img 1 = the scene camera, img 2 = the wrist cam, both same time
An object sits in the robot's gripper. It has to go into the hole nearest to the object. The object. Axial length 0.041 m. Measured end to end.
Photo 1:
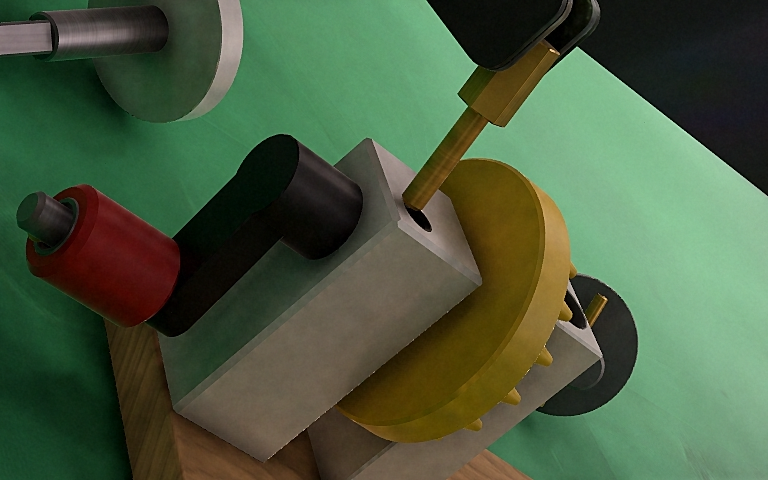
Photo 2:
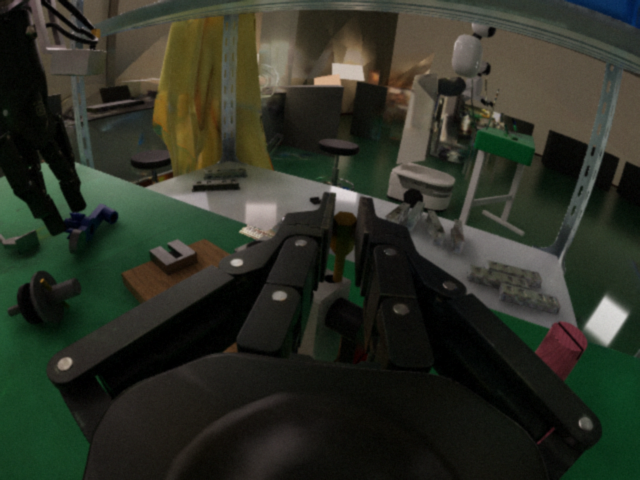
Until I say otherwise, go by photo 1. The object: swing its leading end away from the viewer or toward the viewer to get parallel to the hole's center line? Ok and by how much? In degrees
6° away

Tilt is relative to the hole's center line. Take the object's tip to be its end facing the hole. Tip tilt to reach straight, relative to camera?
6° away from the camera.

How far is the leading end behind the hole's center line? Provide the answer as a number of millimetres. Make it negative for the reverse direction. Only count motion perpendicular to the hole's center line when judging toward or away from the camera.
-2.5

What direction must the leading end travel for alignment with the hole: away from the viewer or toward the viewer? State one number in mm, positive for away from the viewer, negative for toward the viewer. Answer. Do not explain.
+2.5

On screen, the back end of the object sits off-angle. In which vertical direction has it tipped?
Up

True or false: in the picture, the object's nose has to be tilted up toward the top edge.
True
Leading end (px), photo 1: (409, 205)
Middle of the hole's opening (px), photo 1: (418, 216)
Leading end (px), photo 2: (337, 280)
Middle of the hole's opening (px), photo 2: (331, 278)
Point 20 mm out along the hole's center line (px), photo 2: (335, 246)
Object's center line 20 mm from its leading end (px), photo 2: (341, 252)
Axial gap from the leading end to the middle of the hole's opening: 0.9 mm
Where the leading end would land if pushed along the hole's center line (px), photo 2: (337, 281)
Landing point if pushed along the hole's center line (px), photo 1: (406, 208)

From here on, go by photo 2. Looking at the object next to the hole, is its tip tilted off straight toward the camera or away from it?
Its tip is tilted off away from the camera.
